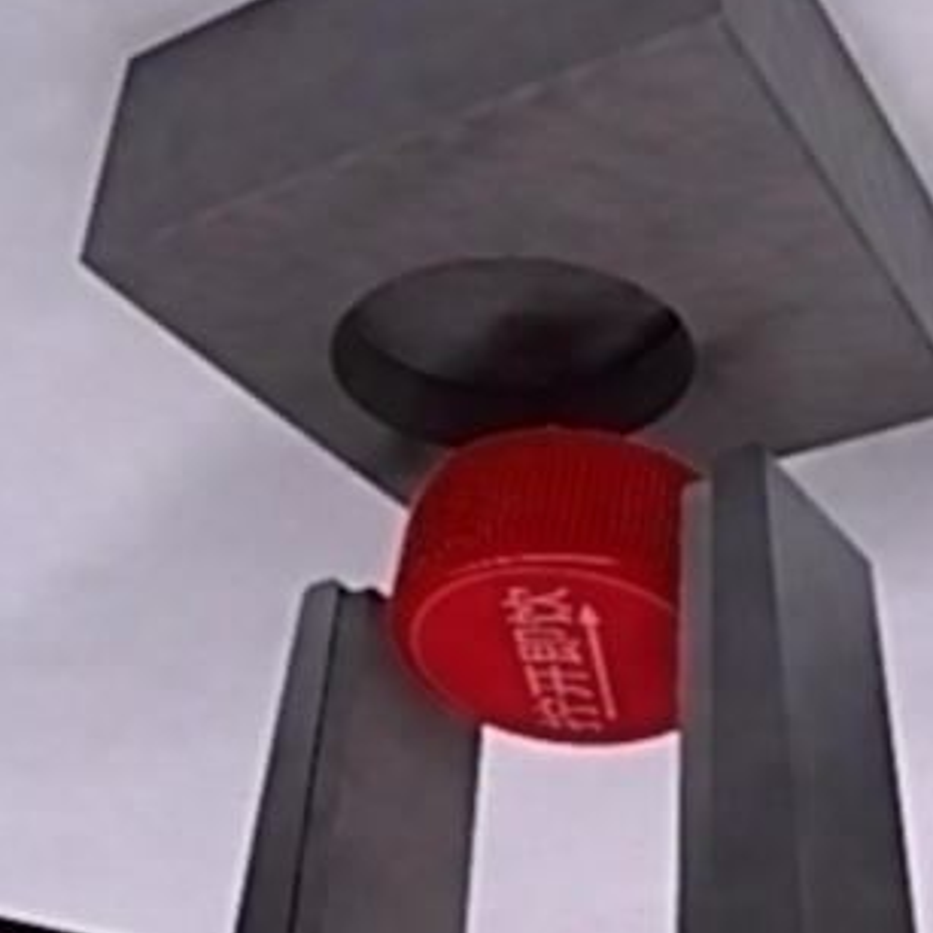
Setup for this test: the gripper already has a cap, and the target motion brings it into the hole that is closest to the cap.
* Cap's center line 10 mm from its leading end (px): (565,636)
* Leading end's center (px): (580,543)
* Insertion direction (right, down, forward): [-0.03, -0.80, 0.60]
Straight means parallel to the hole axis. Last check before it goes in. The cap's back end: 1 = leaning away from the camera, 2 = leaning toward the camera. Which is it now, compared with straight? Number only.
2
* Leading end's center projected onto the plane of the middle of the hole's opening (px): (579,414)
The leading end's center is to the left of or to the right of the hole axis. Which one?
Right
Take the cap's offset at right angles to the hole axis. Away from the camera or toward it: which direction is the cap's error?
Away from the camera.
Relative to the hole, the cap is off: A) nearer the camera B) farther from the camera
B
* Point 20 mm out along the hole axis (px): (508,577)
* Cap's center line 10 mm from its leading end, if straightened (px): (581,650)
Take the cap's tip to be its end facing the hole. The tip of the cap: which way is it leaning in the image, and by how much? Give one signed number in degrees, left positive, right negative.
-8°
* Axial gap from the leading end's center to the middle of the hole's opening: 13 mm
